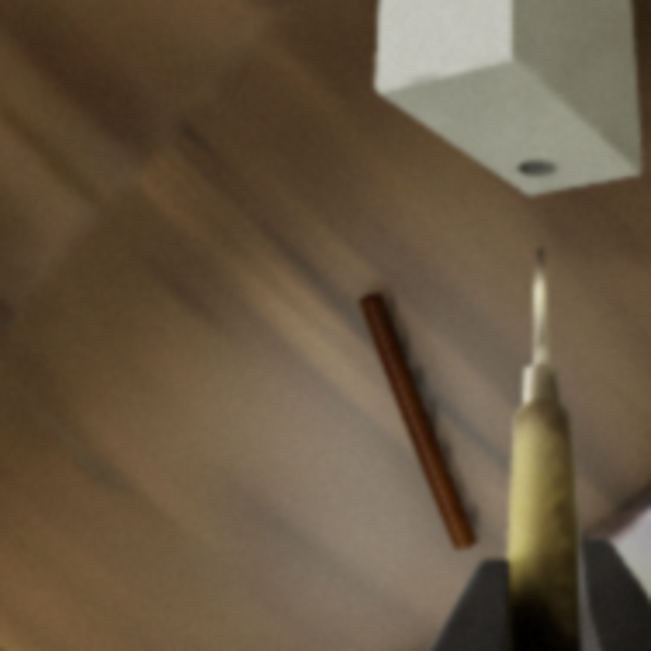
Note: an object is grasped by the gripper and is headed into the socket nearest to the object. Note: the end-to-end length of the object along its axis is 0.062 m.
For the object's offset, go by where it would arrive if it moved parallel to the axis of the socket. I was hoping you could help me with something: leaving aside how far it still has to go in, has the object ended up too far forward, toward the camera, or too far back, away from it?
forward
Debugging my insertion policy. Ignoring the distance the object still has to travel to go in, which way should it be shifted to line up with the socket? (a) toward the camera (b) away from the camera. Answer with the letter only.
b
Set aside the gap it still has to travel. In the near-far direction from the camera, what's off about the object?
It's too near the camera.
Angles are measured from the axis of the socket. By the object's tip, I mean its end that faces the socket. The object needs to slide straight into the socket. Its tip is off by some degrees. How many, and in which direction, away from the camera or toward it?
11 degrees, away from the camera.
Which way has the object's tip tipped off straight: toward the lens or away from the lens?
Away from the lens, by 11°.
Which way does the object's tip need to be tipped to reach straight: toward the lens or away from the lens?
Toward the lens, by 11°.
